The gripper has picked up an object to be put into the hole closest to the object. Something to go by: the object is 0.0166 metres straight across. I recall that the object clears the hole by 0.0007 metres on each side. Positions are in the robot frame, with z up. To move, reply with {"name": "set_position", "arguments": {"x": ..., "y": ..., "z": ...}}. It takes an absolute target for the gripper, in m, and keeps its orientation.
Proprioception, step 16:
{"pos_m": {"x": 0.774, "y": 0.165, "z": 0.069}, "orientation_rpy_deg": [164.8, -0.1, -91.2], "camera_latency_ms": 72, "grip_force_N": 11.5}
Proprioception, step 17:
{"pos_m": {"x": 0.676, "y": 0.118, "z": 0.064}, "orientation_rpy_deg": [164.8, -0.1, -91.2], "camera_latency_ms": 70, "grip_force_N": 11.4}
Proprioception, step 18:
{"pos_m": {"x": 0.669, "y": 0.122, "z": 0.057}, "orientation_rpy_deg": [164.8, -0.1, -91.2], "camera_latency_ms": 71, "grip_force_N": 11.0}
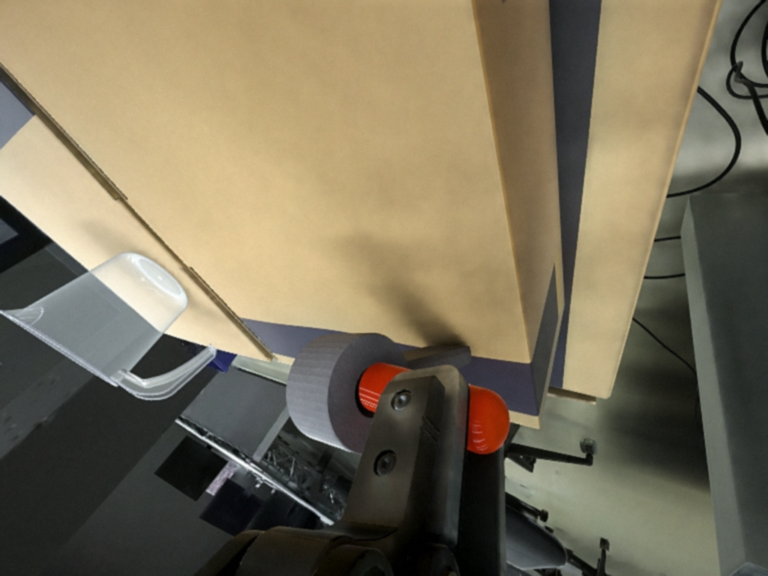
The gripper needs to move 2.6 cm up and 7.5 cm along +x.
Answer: {"name": "set_position", "arguments": {"x": 0.744, "y": 0.122, "z": 0.083}}
